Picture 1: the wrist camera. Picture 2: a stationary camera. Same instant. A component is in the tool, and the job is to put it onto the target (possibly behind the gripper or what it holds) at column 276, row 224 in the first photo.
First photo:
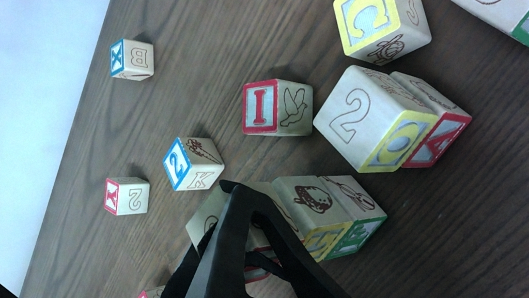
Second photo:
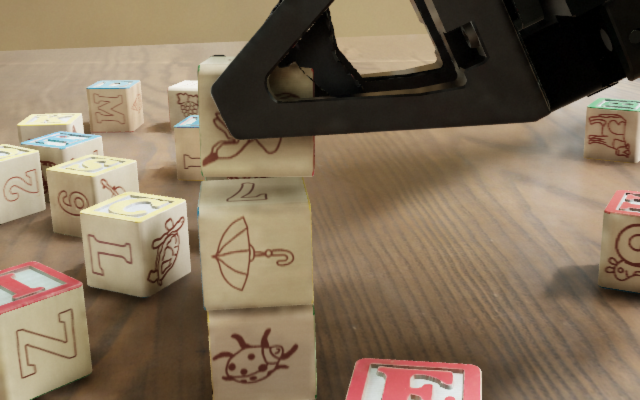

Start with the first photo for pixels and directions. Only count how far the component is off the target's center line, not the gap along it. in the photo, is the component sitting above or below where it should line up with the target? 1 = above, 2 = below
2
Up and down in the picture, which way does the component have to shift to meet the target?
Up
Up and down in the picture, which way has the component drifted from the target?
Down
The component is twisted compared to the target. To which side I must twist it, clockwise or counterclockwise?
Counterclockwise
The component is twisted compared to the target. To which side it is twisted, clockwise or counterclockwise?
Clockwise
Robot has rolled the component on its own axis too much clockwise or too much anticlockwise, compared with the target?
clockwise
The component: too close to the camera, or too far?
Too close
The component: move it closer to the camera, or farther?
Farther
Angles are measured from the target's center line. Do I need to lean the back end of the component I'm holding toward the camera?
No.
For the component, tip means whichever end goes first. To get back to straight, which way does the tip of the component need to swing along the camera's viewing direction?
Toward the camera
